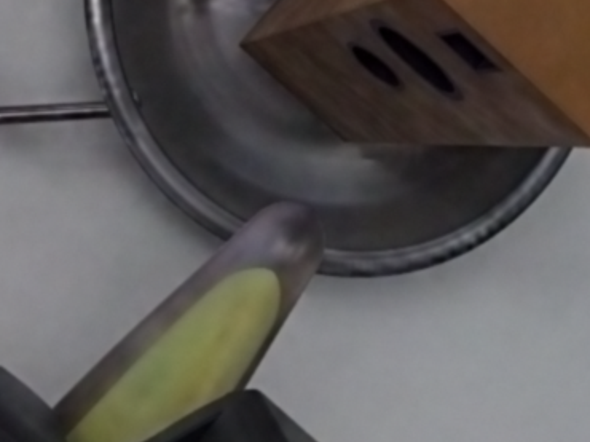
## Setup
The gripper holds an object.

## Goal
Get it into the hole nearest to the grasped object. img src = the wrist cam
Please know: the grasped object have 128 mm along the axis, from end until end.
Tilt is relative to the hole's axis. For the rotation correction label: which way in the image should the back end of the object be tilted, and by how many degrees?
Right, 3°
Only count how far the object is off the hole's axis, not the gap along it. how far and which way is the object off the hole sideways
1.6 mm right
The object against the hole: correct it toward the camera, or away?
toward the camera
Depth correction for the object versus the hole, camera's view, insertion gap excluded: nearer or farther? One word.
nearer
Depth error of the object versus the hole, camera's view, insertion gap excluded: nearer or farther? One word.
farther
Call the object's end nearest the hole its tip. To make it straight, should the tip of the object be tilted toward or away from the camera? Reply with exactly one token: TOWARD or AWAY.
AWAY
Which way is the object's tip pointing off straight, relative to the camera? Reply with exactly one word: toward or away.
toward
